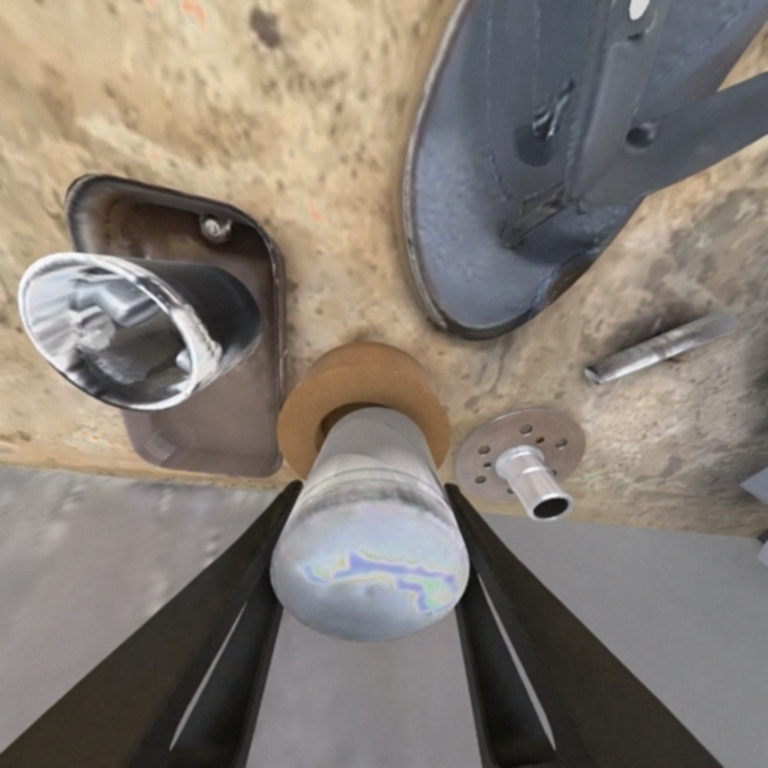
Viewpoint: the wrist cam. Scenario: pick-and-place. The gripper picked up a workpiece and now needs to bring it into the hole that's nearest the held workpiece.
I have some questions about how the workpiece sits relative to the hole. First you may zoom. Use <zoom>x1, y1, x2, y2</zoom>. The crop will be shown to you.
<zoom>220, 380, 580, 740</zoom>
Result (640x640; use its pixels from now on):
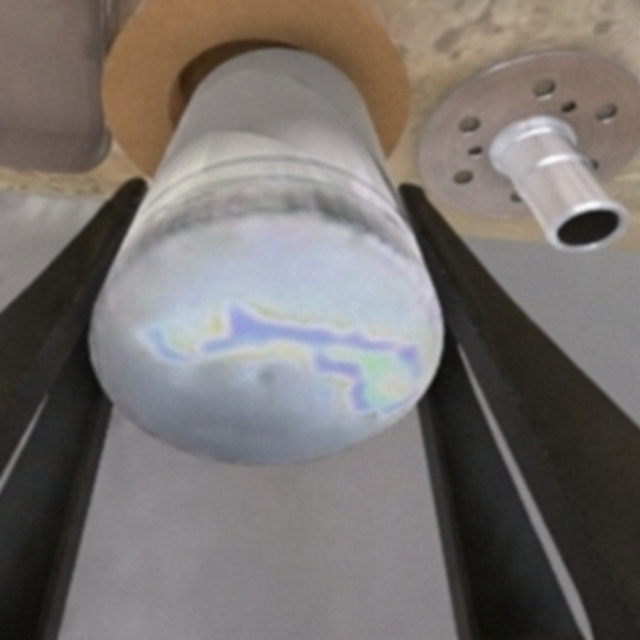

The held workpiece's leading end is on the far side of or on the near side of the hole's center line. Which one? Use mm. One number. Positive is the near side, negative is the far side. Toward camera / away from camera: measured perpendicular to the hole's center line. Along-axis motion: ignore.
1

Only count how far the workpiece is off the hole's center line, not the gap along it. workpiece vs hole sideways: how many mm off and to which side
7 mm, right

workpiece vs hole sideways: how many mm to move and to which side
7 mm, left

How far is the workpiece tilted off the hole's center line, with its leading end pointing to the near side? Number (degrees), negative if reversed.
-10

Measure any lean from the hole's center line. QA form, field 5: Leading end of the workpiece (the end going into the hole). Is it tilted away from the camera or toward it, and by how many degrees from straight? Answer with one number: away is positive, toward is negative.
10°

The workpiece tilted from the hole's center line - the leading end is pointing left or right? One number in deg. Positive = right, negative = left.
0
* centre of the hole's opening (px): (257,116)
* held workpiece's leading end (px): (277,136)
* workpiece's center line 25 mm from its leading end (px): (276,195)
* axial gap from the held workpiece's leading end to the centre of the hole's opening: 10 mm
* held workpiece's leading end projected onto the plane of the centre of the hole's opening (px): (277,114)
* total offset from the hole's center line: 7 mm
